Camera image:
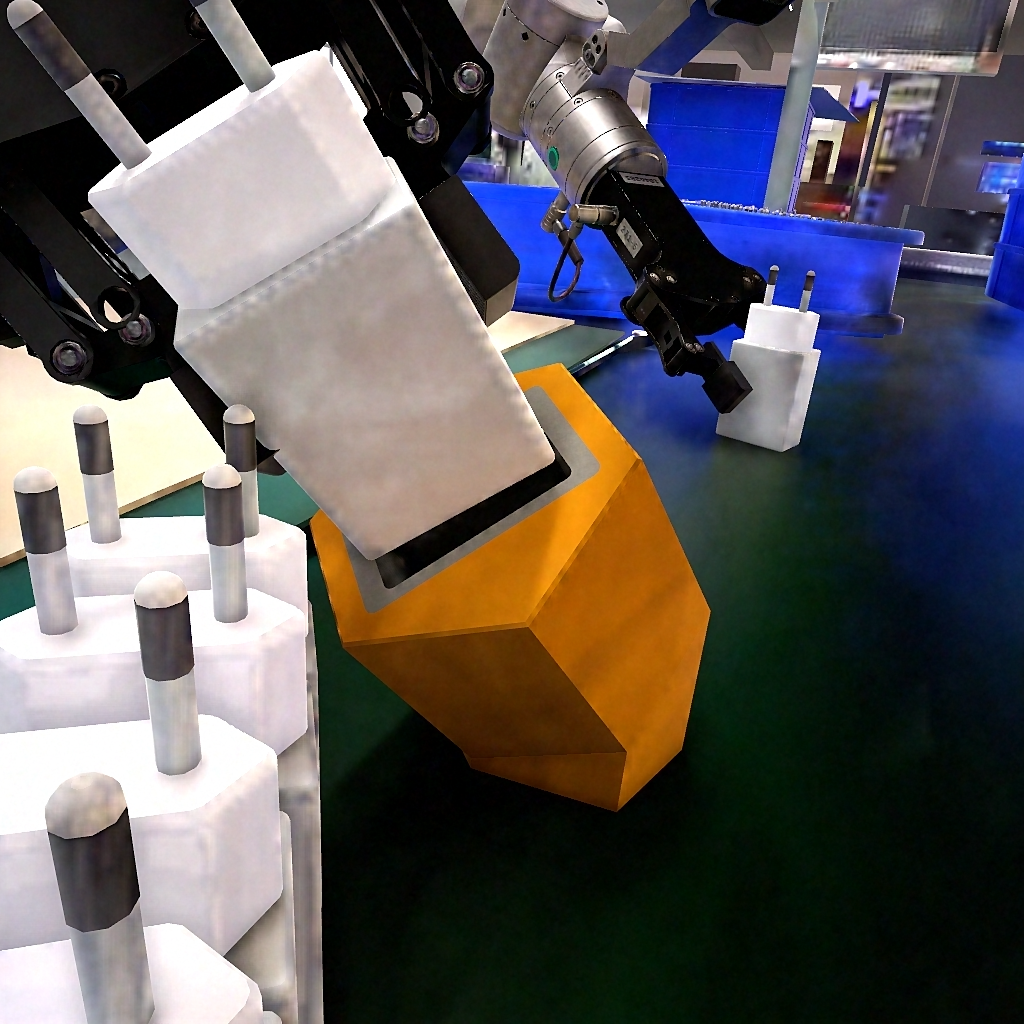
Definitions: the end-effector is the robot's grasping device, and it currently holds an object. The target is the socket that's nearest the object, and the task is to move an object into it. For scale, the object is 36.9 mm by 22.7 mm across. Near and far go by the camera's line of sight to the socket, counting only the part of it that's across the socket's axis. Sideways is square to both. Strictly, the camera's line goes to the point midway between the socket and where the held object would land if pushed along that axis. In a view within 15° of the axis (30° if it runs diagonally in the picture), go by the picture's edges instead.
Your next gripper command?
Tilt the object's rear end 2° towards the camera, pivoting on its leading end. Turn it 5° counterclockwise, as seen from its rear end. Then slide it straight in.

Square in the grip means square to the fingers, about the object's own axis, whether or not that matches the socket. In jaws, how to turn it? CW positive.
-11°

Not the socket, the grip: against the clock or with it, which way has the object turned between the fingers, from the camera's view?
with

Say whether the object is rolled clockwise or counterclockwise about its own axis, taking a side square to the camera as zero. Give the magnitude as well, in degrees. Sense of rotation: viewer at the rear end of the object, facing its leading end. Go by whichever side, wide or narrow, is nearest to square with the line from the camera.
10° clockwise
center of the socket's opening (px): (458, 492)
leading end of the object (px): (449, 475)
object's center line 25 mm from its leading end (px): (376, 371)
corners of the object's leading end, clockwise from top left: (354, 486), (523, 392), (559, 462), (368, 565)
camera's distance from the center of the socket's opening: 14.5 cm
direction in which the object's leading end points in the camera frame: [0.41, 0.62, 0.67]
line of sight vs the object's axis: 53°
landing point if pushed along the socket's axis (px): (460, 489)
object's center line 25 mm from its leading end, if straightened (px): (376, 375)
